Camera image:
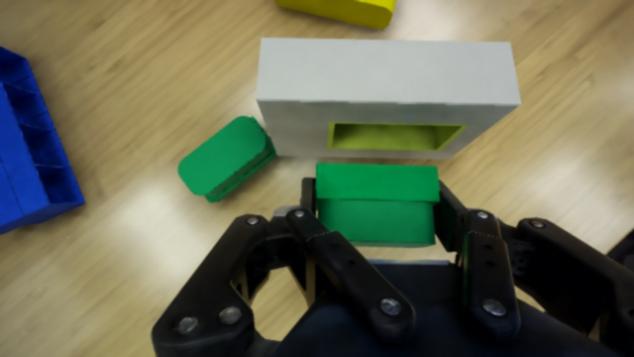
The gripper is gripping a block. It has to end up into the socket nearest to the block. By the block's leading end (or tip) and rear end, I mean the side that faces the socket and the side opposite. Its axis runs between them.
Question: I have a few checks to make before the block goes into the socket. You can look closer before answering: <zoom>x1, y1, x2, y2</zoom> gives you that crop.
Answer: <zoom>250, 47, 560, 357</zoom>
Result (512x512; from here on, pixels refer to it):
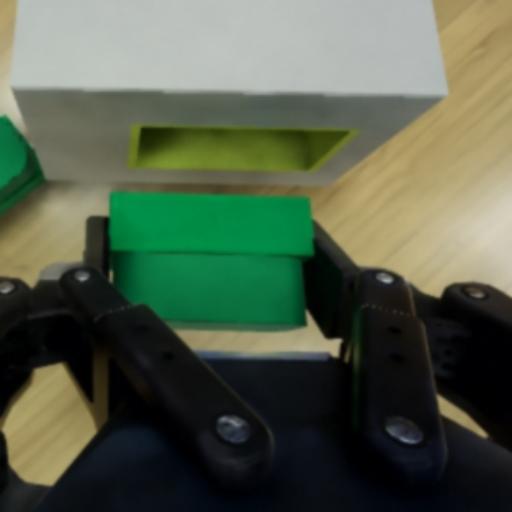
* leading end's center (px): (201, 210)
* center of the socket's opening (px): (232, 150)
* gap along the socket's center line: 22 mm
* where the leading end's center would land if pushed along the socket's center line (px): (199, 150)
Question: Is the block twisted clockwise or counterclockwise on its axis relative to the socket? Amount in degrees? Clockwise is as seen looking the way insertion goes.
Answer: clockwise, 0.5°
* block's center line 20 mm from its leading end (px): (203, 267)
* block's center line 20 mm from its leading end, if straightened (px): (202, 268)
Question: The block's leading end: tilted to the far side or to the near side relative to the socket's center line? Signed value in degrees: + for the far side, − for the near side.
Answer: +2.3
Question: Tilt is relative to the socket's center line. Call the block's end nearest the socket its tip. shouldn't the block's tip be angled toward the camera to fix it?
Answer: yes
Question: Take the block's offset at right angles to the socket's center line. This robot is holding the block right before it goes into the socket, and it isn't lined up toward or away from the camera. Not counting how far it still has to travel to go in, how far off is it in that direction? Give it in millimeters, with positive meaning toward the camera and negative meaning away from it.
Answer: +3 mm
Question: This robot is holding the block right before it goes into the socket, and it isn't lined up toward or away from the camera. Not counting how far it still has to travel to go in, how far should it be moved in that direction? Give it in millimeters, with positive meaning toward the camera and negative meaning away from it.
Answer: -3 mm
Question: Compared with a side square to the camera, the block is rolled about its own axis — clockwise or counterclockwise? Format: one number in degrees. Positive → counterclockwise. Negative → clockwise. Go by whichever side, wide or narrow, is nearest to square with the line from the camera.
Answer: -11.1
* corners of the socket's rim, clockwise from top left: (140, 126), (351, 131), (308, 170), (135, 167)
